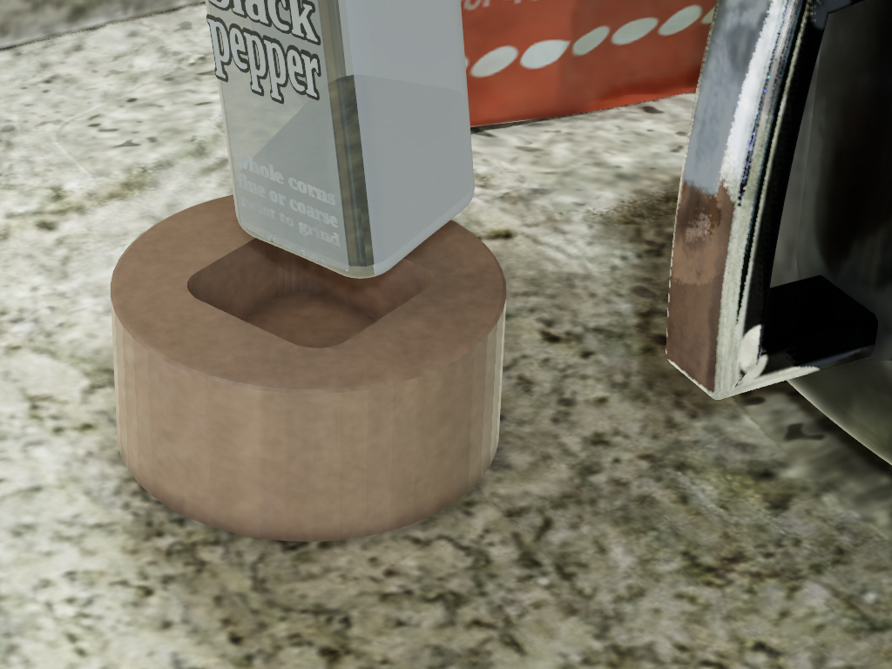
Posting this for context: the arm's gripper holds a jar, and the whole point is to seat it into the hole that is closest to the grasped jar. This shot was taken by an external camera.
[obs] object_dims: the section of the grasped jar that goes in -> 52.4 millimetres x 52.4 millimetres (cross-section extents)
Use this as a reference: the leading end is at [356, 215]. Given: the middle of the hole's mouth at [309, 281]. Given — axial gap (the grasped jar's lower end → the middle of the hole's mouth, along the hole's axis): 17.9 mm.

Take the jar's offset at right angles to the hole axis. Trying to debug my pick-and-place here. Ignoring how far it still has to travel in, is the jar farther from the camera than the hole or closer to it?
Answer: Farther

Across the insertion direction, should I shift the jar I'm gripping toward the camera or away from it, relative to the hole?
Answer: I should shift it toward the camera.

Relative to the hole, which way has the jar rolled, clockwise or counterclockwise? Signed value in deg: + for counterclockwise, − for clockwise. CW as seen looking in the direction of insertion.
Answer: -1

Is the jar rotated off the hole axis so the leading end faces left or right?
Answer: right

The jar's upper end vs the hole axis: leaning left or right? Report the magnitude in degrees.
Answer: 6 deg left

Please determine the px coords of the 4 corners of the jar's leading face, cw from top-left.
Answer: [230, 231], [345, 145], [481, 199], [368, 290]

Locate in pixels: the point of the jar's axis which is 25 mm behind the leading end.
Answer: [347, 139]

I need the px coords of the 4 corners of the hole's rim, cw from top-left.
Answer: [170, 287], [297, 213], [446, 276], [321, 356]

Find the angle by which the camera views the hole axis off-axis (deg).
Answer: 59

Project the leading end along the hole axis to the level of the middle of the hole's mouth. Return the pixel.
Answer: [355, 270]

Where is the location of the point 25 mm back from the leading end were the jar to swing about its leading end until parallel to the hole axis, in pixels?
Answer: [357, 134]

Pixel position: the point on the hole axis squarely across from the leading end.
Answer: [309, 225]

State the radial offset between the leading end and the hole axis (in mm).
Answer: 14.2
